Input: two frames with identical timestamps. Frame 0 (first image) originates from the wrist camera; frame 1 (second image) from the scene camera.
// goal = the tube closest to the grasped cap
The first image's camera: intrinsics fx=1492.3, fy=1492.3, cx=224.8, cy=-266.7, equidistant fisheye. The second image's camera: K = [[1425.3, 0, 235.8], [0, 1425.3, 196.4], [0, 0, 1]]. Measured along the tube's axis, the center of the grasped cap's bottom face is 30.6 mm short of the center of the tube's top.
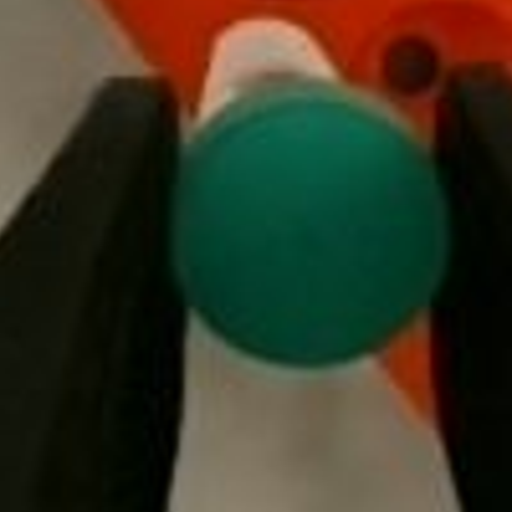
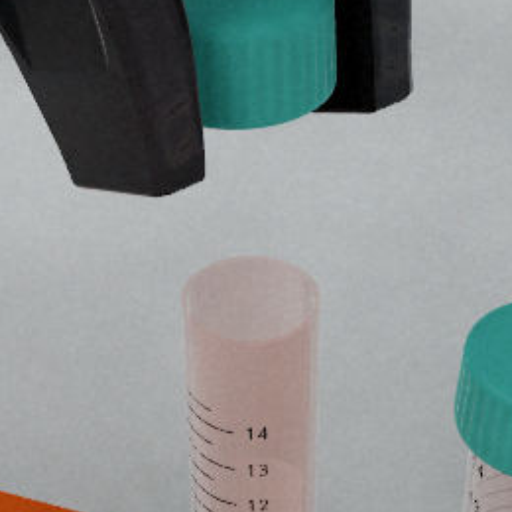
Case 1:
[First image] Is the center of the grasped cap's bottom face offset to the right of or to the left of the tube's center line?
right
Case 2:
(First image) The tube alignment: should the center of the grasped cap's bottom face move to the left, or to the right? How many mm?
2 mm left
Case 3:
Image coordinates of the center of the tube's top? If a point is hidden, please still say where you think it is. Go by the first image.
[279, 147]
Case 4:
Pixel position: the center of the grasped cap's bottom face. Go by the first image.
[306, 209]
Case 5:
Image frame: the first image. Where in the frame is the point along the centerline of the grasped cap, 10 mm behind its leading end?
[309, 238]
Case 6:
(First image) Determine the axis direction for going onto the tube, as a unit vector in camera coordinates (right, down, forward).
[0.02, 0.12, 0.99]
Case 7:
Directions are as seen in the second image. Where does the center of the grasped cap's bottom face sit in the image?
[236, 78]
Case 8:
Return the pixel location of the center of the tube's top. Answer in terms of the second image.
[250, 298]
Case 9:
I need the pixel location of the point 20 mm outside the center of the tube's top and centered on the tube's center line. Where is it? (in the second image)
[250, 157]
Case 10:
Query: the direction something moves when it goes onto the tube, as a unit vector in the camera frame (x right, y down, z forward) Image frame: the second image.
[0.01, 0.82, 0.57]
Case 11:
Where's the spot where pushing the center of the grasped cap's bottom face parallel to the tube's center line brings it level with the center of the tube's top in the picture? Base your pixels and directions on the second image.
[238, 303]
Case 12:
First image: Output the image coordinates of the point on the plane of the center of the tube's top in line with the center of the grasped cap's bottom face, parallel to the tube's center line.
[297, 147]
